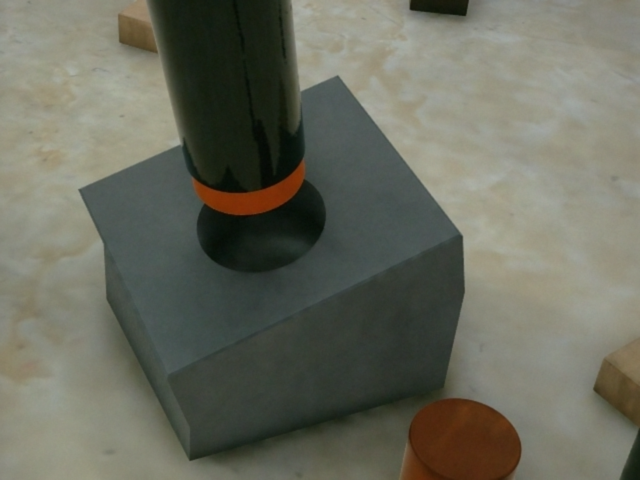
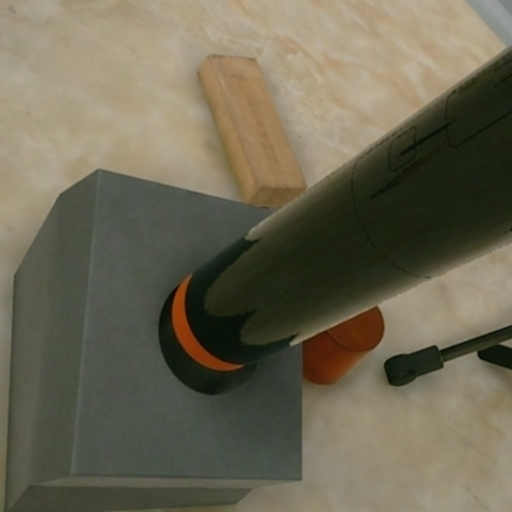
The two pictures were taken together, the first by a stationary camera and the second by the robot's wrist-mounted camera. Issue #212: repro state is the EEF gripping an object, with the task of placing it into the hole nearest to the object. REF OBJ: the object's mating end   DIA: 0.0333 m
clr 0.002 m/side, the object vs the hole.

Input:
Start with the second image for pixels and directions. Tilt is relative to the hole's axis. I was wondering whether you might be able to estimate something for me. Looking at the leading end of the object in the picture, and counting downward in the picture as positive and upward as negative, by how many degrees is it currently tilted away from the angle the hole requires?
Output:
+5.9°
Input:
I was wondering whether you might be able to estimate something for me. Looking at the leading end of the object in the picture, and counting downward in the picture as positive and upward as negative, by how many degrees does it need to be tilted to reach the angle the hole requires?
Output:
-5.9°
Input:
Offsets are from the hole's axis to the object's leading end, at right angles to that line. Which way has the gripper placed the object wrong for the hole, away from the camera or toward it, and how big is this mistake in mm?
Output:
Toward the camera, 4.6 mm.
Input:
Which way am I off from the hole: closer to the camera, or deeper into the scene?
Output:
Closer to the camera.
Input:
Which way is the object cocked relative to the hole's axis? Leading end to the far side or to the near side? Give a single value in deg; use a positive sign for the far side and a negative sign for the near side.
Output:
0.7
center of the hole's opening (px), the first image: [260, 219]
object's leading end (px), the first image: [249, 177]
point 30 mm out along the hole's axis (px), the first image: [241, 147]
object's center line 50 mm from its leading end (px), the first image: [224, 28]
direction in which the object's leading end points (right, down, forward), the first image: [0.07, 0.68, 0.73]
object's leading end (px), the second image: [218, 319]
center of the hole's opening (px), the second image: [212, 333]
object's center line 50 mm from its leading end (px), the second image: [313, 263]
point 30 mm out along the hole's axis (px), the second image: [269, 313]
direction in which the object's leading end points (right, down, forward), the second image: [-0.64, 0.41, 0.65]
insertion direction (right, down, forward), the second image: [-0.69, 0.32, 0.65]
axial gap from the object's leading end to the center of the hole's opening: 12.1 mm
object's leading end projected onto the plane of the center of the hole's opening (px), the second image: [197, 327]
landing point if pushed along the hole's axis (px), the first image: [257, 204]
